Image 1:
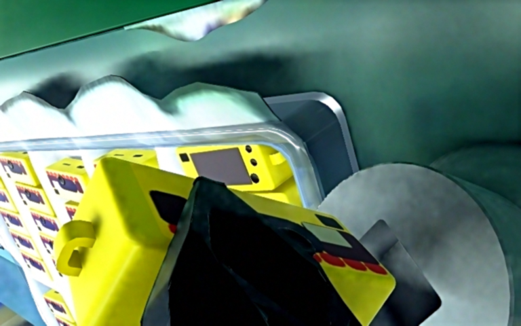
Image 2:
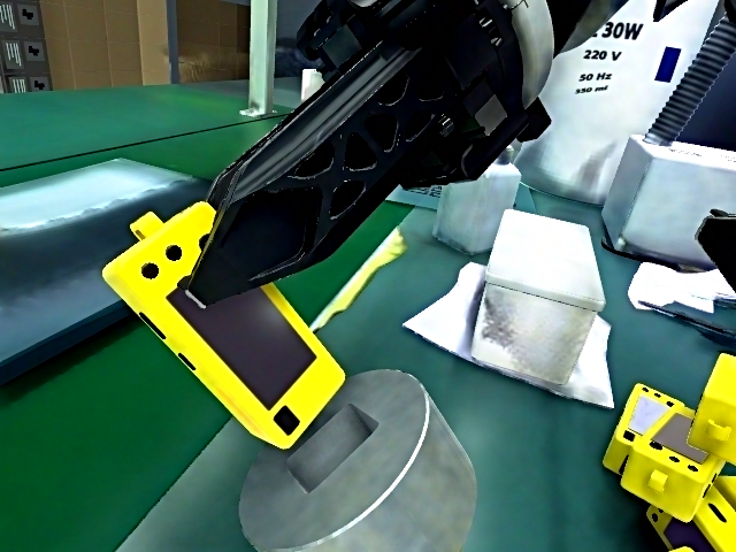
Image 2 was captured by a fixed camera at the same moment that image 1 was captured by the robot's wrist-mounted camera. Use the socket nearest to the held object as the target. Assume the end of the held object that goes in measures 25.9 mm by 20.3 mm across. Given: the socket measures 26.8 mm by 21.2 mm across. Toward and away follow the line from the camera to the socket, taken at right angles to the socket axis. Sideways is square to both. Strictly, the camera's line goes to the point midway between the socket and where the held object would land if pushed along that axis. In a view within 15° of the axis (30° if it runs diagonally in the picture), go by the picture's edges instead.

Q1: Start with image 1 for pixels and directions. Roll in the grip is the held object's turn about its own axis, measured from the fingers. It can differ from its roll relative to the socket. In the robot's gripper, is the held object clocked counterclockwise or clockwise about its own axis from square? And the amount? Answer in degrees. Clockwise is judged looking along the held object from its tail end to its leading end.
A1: 13.6° counterclockwise

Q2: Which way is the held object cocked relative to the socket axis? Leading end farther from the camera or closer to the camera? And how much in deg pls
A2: 2.5° closer

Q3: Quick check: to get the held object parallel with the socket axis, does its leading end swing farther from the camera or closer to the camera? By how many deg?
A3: 2.5° farther

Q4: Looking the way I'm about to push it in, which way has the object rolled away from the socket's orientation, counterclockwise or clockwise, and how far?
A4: Counterclockwise, 12.0°.

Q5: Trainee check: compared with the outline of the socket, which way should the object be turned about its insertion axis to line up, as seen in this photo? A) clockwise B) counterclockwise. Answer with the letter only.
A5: A

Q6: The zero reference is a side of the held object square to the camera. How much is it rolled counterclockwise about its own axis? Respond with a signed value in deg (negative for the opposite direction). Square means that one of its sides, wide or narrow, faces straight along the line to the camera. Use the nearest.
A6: -33.7
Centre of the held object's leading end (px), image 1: (343, 280)
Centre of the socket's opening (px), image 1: (382, 284)
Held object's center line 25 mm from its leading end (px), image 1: (261, 266)
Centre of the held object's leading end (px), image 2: (302, 408)
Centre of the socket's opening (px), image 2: (330, 444)
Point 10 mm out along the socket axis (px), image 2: (311, 420)
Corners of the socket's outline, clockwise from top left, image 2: (282, 463), (349, 402), (381, 424), (307, 496)
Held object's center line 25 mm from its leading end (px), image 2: (245, 343)
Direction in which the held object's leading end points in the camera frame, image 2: [0.54, 0.77, 0.34]
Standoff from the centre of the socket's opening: 14.8 mm
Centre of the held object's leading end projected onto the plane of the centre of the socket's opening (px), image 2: (330, 444)
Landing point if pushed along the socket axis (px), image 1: (381, 283)
